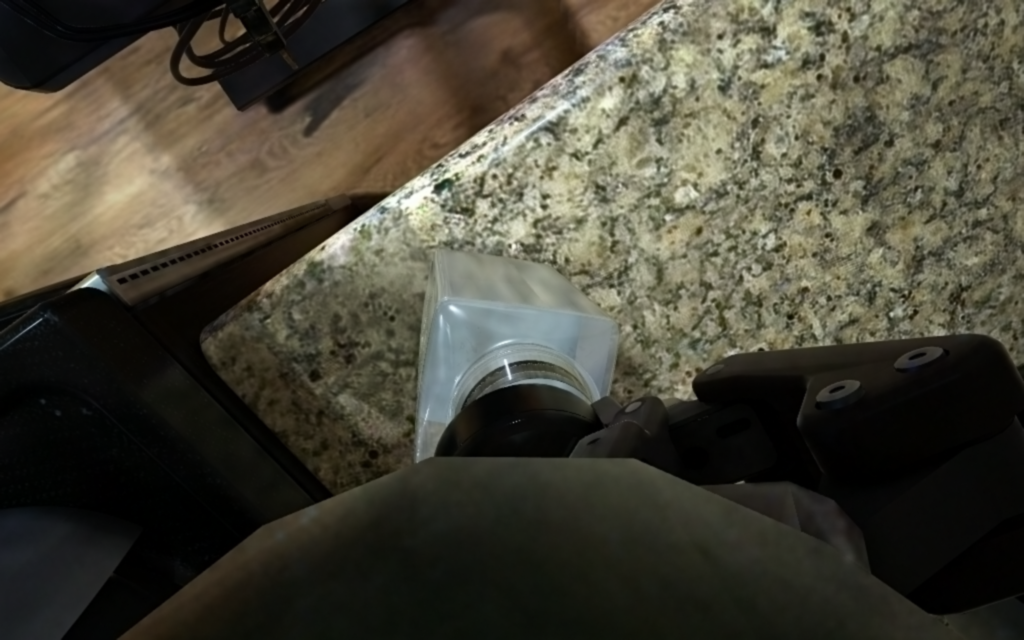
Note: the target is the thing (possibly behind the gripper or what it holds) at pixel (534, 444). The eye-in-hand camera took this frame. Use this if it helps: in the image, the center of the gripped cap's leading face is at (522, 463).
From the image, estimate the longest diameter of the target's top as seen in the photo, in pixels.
151
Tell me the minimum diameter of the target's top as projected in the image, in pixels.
133
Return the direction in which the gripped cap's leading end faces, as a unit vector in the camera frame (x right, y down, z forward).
[-0.18, -0.33, 0.93]
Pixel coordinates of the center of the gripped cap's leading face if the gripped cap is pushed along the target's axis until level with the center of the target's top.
(517, 446)
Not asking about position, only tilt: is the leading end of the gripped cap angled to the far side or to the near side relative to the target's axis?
near side
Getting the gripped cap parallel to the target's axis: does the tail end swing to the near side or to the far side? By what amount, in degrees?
4 degrees to the near side
